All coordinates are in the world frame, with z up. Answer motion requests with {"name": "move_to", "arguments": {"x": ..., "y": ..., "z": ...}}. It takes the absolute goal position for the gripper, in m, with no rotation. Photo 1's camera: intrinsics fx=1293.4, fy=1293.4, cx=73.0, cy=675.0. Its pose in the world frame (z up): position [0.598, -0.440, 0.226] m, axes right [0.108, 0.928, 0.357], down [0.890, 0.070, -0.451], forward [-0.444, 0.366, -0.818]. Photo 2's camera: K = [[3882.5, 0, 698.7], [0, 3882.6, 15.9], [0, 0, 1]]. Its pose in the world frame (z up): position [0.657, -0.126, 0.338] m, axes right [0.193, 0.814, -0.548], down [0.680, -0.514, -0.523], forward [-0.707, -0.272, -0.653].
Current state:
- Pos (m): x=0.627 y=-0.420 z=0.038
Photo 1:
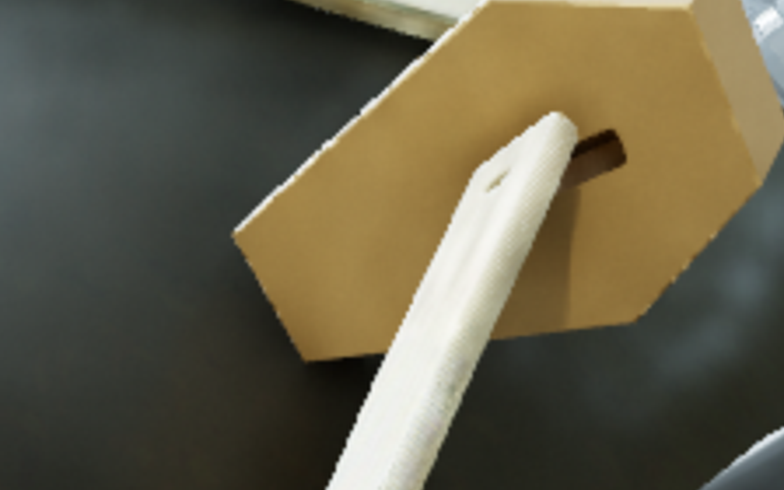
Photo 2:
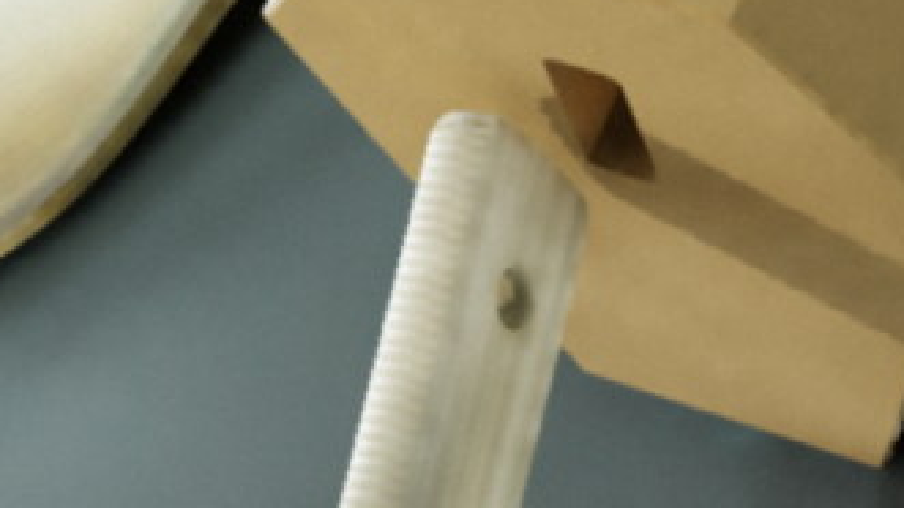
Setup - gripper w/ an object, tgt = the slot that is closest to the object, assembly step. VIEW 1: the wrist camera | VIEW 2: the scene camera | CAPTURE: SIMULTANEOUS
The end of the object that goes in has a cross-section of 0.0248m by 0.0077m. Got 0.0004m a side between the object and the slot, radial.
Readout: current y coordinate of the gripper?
-0.420 m

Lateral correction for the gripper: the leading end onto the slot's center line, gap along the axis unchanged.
{"name": "move_to", "arguments": {"x": 0.633, "y": -0.413, "z": 0.038}}
